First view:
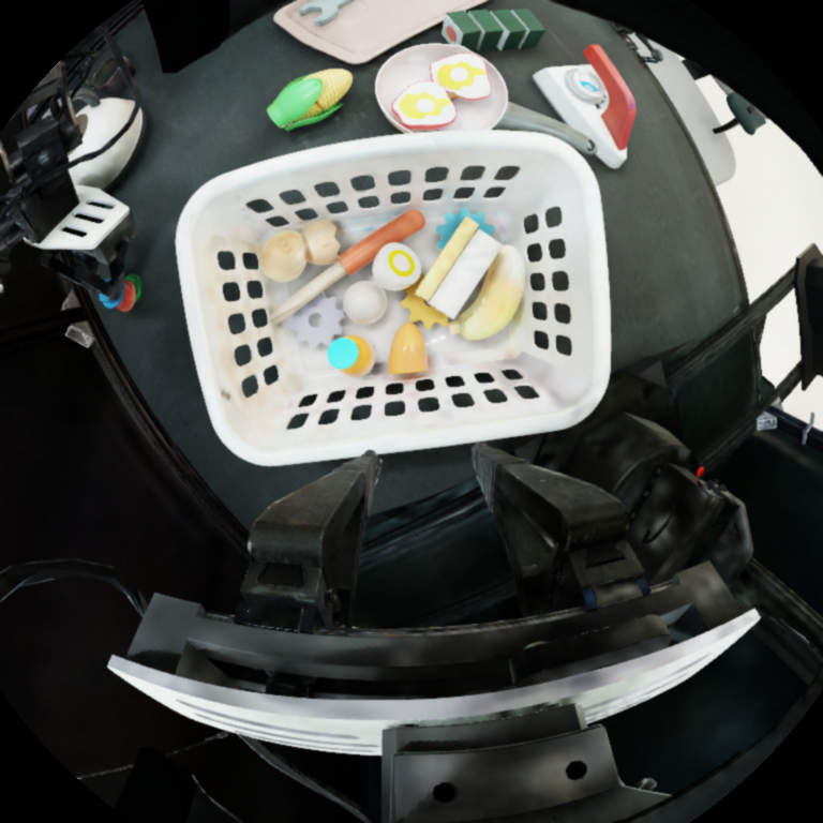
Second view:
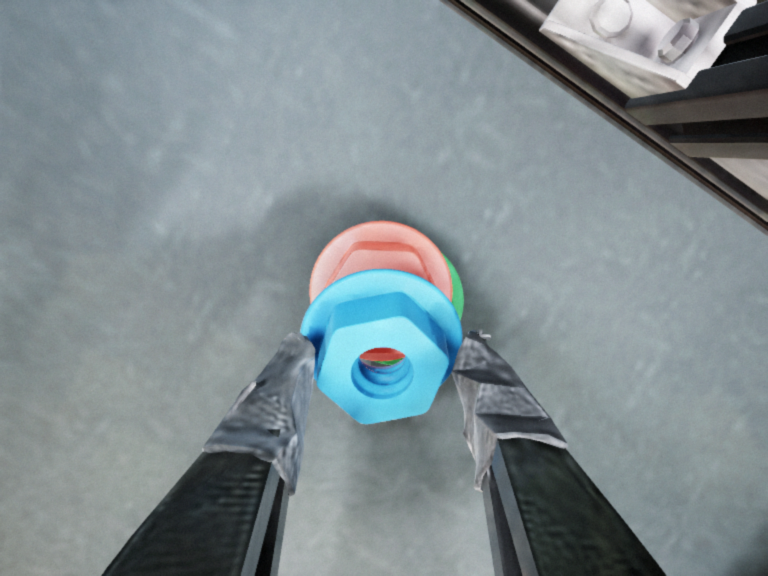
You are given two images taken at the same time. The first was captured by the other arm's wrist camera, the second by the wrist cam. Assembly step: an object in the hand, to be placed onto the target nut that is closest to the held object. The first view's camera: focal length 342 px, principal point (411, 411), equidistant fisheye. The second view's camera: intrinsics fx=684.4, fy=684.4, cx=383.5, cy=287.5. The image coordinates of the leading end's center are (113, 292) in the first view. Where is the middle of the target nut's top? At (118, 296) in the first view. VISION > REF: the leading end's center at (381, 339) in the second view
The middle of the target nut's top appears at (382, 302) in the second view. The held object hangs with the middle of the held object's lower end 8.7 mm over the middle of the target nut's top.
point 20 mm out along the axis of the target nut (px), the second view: (383, 326)
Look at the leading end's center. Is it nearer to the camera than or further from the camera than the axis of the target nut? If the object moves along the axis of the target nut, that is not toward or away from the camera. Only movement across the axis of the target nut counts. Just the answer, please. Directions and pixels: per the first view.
nearer
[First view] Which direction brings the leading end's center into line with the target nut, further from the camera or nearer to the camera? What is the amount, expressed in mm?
further, 2 mm
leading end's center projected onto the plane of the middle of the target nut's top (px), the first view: (119, 291)
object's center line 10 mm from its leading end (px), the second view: (382, 365)
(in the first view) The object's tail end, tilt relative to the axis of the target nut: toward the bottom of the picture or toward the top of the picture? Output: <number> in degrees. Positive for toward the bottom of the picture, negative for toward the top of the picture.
-15
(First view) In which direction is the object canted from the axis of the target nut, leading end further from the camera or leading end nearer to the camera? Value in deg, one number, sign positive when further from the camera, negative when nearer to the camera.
5
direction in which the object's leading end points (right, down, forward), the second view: [-0.02, -0.47, 0.88]
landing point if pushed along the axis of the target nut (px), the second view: (380, 328)
